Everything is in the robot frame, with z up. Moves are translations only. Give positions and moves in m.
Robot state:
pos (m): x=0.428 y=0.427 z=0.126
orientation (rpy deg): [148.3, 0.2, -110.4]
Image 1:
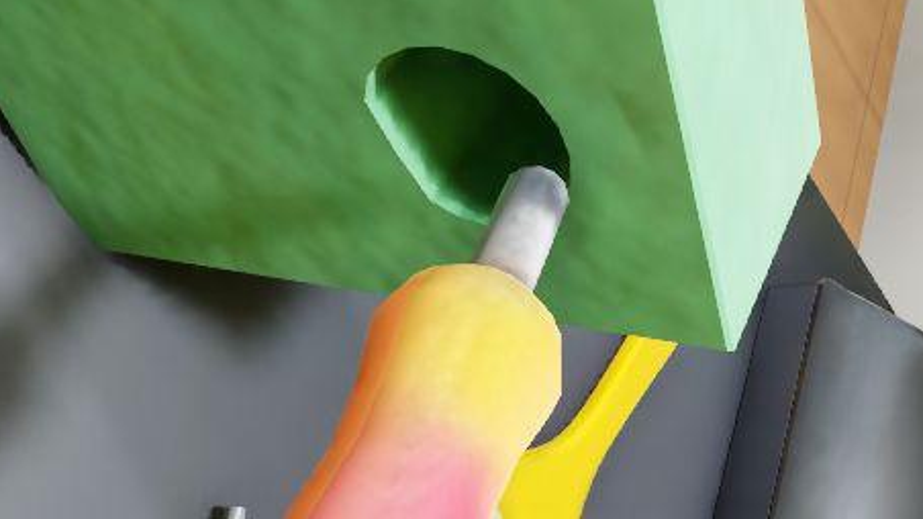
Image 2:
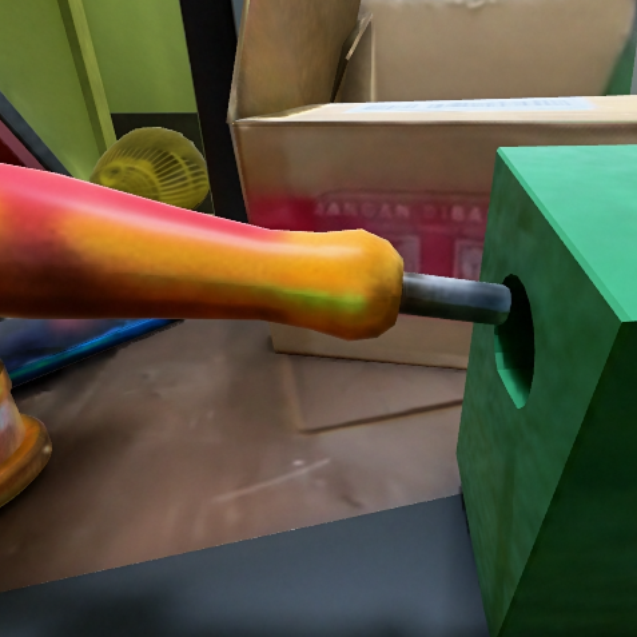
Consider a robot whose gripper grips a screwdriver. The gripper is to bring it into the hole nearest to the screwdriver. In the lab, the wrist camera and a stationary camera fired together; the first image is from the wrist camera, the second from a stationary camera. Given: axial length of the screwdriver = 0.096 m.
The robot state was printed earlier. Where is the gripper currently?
x=0.428 y=0.427 z=0.126
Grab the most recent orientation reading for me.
[148.3, 0.2, -110.4]
